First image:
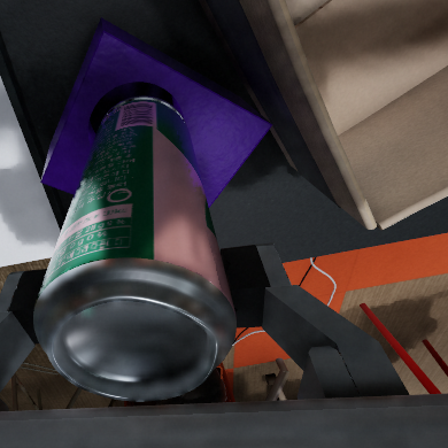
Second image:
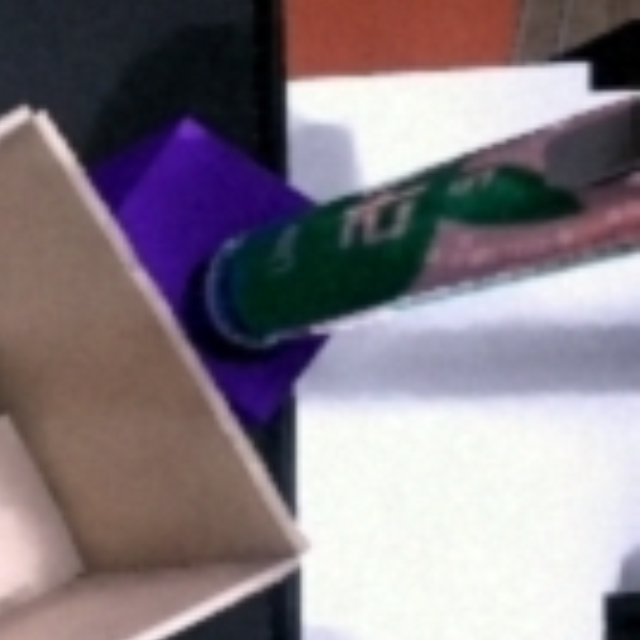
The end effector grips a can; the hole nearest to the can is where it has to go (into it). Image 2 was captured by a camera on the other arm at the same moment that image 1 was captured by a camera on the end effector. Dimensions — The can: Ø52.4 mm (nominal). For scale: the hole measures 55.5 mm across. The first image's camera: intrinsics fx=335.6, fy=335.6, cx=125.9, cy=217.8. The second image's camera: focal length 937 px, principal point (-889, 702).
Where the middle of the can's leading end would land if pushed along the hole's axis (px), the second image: (241, 294)
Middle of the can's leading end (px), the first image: (142, 142)
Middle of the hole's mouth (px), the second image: (246, 303)
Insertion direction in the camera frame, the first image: [-0.08, -0.59, 0.80]
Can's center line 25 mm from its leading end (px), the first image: (141, 161)
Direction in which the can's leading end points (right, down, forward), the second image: [-0.09, -0.05, 0.99]
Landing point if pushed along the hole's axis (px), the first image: (141, 138)
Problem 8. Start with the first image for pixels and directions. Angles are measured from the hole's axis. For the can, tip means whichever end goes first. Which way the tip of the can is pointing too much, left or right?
It points too much to the right.
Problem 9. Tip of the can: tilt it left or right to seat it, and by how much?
Left by 7°
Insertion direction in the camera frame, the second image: [0.05, -0.01, 1.00]
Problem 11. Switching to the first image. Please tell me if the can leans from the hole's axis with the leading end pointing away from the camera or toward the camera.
Away
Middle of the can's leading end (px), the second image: (255, 289)
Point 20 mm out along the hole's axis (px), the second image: (300, 284)
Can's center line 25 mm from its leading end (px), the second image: (332, 266)
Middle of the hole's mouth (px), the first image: (136, 132)
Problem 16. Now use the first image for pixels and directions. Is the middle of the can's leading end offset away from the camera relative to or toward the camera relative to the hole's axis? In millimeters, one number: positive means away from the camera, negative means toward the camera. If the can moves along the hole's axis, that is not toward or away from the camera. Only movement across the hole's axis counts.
4
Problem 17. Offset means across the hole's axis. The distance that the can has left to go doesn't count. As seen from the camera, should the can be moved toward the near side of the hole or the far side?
near
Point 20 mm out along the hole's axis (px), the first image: (140, 147)
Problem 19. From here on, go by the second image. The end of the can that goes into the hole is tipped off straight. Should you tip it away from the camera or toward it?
away
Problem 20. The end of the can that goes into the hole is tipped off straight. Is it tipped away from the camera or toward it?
toward
